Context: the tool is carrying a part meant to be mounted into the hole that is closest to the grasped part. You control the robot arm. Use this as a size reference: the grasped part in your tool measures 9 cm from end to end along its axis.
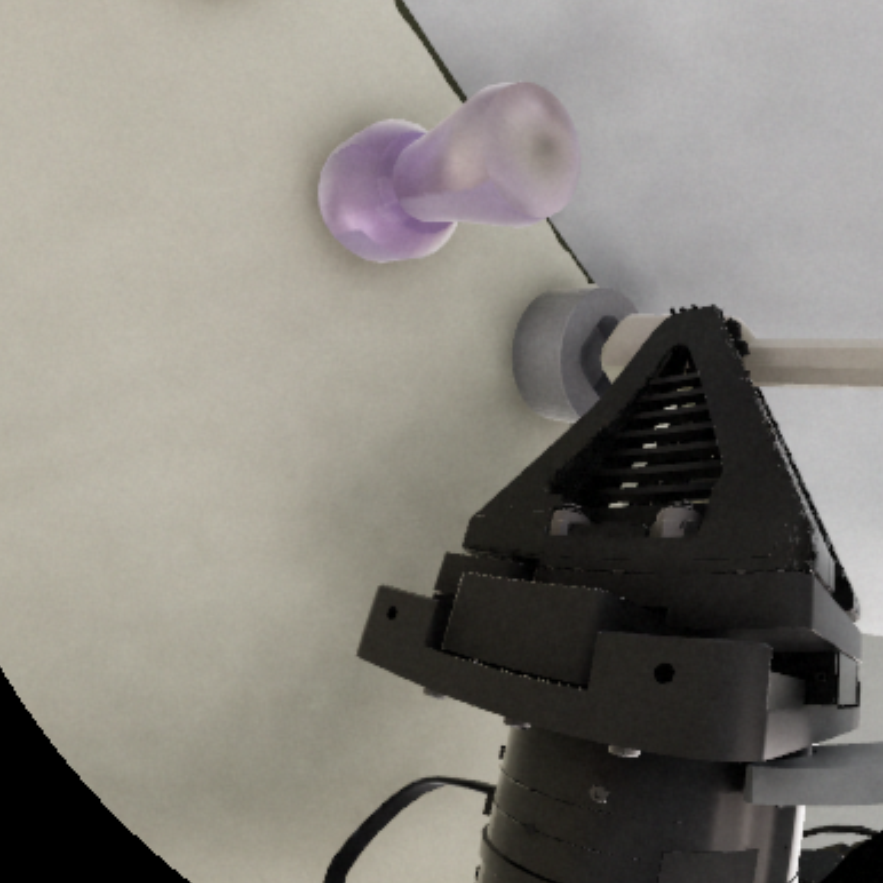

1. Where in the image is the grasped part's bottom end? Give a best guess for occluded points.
[624, 357]
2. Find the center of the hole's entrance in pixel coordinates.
[608, 357]
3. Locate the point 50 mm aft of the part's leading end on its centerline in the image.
[782, 363]
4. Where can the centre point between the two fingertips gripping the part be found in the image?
[709, 339]
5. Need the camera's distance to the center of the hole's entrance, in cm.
16.7 cm
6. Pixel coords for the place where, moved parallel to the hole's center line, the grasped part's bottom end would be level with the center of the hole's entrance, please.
[602, 355]
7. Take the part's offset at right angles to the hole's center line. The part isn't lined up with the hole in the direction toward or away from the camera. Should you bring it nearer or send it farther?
Farther
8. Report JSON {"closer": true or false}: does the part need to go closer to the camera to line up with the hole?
{"closer": false}
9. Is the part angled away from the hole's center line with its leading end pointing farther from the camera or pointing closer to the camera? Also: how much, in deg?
farther, 1°
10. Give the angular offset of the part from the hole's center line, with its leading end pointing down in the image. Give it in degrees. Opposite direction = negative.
0
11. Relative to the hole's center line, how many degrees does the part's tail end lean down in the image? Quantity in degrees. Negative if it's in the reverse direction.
0
